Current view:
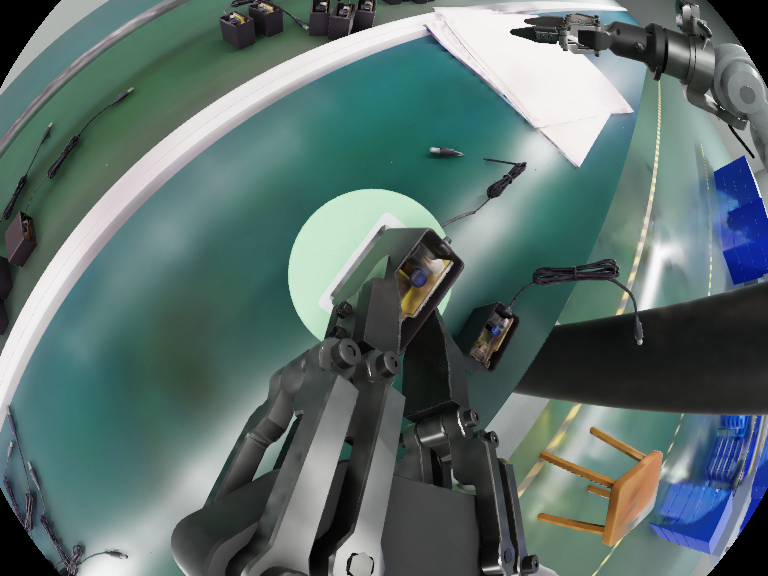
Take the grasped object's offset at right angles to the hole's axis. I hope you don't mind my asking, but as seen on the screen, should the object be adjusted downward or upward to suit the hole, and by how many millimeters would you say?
Upward, 0.8 mm

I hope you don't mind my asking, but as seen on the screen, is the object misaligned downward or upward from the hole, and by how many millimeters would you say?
Downward, 0.8 mm

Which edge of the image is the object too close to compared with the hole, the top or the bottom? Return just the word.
bottom

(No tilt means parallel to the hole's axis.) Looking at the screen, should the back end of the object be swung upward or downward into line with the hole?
upward

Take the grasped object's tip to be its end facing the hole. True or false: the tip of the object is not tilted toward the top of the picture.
False

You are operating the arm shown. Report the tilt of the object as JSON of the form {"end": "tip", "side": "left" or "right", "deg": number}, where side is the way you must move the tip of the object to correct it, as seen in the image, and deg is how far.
{"end": "tip", "side": "right", "deg": 9}

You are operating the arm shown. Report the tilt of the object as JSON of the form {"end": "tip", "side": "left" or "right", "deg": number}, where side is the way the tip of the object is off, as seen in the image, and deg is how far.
{"end": "tip", "side": "left", "deg": 9}

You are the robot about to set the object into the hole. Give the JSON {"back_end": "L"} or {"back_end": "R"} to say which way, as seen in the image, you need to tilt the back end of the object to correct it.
{"back_end": "L"}

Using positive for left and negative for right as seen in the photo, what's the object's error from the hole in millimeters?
+1.4 mm

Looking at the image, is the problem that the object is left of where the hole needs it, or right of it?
It's left of it.

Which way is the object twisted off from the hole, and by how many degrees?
Clockwise, 2°
